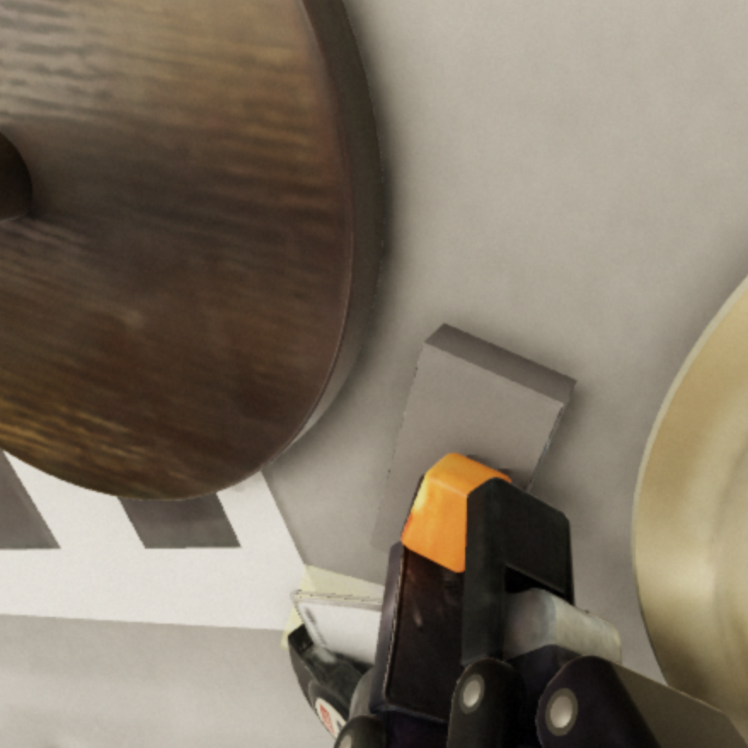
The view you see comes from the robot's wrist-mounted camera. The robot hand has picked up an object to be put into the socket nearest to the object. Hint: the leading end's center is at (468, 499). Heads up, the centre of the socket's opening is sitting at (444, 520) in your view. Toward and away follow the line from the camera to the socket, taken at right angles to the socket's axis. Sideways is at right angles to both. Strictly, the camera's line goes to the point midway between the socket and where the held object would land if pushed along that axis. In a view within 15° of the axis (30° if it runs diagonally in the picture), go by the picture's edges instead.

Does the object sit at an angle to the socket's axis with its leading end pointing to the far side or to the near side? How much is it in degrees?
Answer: far side, 4 degrees
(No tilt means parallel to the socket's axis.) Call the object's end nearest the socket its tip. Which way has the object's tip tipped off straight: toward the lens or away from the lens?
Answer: Away from the lens, by 4°.
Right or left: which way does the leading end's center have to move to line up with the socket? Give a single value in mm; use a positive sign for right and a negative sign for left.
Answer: -2
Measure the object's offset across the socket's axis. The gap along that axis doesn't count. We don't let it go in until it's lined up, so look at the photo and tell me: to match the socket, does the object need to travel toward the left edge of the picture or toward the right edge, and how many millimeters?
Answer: Toward the left edge, 2 mm
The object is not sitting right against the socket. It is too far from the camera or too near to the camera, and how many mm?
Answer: Too near to the camera, by 11 mm.
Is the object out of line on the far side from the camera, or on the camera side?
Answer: On the camera side, 11 mm.
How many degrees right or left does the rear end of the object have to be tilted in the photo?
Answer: 9° right.
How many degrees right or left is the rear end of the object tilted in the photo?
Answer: 9° left.
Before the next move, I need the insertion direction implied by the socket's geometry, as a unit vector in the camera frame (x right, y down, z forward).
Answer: [0.36, -0.49, 0.80]
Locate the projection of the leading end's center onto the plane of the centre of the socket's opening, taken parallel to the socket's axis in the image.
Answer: (472, 492)
